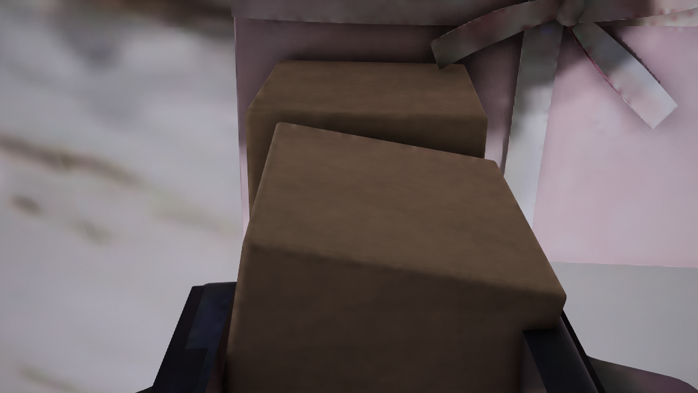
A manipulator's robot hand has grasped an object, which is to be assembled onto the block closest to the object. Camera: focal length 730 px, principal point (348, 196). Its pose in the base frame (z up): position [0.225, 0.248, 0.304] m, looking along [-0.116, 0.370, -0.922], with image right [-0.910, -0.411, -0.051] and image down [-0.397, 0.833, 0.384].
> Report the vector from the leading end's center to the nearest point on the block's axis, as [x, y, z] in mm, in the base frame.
[0.0, 0.9, 0.0]
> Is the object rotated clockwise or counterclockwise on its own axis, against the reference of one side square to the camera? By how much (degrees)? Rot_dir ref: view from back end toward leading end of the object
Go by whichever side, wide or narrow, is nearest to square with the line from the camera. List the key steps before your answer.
Across its leading end, its midline runs from (258, 236) to (464, 271)
Square to the camera, that would run from (257, 259) to (468, 249)
So it's rolled about 14° clockwise
Answer: clockwise, 14°
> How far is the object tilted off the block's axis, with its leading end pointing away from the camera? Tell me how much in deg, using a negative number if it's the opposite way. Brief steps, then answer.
Leading end at (362, 254)
30 mm back along its center line: (366, 343)
If it were straight, that would be at (356, 340)
The difference has a component of 1.8 px farther from the camera
At about 5.31 px/mm, that's 1.8 / 5.31 = 0.3 mm
Its back end leans asin(0.3 / 30) = 1° that way, so its leading end points closer to the camera
Answer: -1
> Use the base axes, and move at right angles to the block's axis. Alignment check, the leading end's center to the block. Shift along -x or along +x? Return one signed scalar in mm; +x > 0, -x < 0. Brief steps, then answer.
Move right ≈ -0.3 mm, along [-0.93, -0.36, 0.00]
Move farther from the camera ≈ 0.8 mm, along [-0.36, 0.93, 0.00]
x: -0.3 × -0.93 + 0.8 × -0.36 = 0.0 mm
Answer: 0.0
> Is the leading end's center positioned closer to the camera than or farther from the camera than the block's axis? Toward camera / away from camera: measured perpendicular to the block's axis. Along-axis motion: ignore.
closer
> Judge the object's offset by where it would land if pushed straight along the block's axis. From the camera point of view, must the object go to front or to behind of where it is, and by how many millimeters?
To behind, 0.8 mm
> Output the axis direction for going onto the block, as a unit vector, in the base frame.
[0.00, 0.00, -1.00]
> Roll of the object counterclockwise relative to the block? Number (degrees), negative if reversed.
-10
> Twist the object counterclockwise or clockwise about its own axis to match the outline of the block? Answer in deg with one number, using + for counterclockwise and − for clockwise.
10
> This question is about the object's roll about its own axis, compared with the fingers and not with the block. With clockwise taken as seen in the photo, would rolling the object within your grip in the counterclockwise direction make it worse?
No
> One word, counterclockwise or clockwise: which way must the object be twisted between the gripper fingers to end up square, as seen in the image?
counterclockwise
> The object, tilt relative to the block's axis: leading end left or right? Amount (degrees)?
left, 3°
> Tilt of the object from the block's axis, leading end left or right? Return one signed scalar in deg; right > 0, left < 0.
-3
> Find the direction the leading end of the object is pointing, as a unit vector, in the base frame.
[0.06, 0.01, -1.00]
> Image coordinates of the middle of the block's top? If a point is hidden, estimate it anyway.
(362, 233)
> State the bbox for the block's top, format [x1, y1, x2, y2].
[242, 109, 490, 344]
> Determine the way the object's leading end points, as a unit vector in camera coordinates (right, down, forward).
[0.00, -0.40, 0.92]
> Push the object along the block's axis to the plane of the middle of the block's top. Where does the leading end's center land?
(364, 230)
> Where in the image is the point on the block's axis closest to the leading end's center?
(361, 257)
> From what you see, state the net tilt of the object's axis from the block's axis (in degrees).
3°
